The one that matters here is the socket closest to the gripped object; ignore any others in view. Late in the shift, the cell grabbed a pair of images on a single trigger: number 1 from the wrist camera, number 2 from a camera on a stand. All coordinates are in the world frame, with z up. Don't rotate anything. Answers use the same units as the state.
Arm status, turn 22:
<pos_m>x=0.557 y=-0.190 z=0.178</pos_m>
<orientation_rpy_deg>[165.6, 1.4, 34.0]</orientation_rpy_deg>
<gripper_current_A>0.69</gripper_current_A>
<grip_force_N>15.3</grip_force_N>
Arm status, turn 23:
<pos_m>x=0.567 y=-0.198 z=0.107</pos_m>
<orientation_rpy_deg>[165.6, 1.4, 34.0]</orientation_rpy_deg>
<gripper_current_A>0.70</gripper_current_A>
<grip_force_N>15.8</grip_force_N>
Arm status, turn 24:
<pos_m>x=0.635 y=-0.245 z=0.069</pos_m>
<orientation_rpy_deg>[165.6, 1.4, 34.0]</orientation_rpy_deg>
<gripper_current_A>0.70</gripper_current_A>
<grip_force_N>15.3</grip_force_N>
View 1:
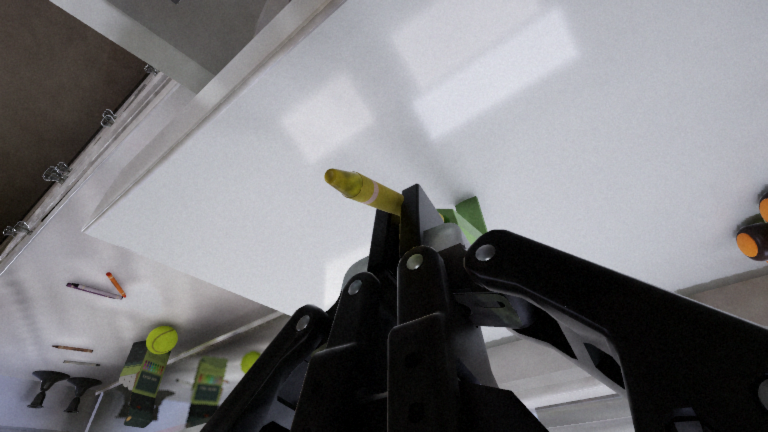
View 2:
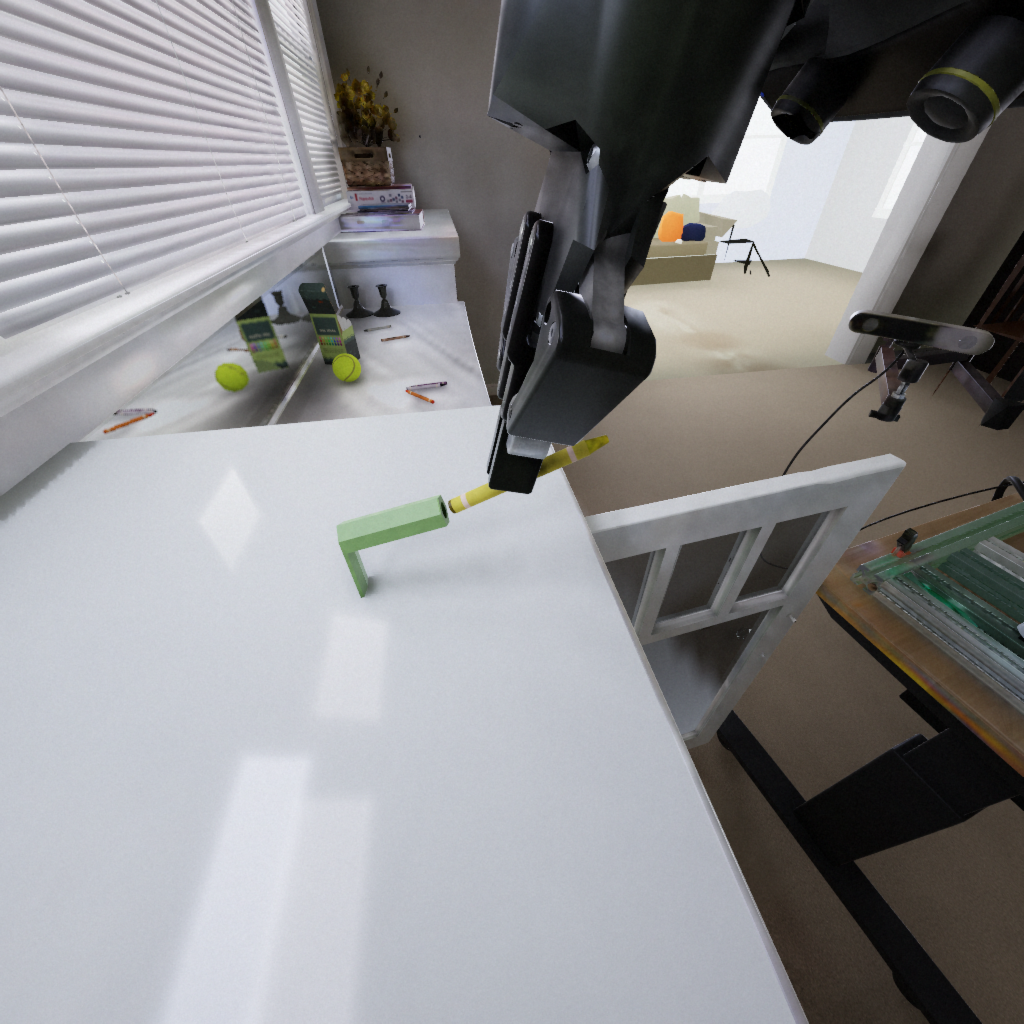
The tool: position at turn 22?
x=0.557 y=-0.190 z=0.178
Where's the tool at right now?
x=0.635 y=-0.245 z=0.069
